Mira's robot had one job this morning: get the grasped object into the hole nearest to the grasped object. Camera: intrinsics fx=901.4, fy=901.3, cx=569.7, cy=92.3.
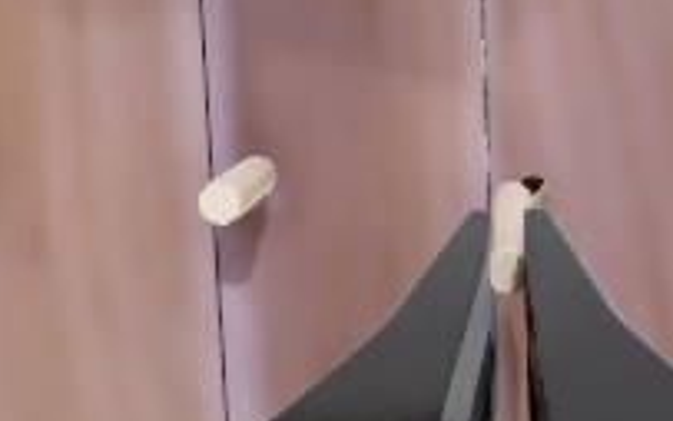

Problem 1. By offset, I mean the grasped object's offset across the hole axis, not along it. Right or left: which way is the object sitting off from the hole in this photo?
left
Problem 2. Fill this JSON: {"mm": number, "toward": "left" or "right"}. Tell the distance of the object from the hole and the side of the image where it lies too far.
{"mm": 3.4, "toward": "left"}
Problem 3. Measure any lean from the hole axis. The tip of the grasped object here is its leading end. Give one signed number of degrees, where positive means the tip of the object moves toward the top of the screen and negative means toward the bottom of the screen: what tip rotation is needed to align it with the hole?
-4
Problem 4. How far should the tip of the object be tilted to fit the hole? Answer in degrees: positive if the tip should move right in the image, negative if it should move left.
-3°
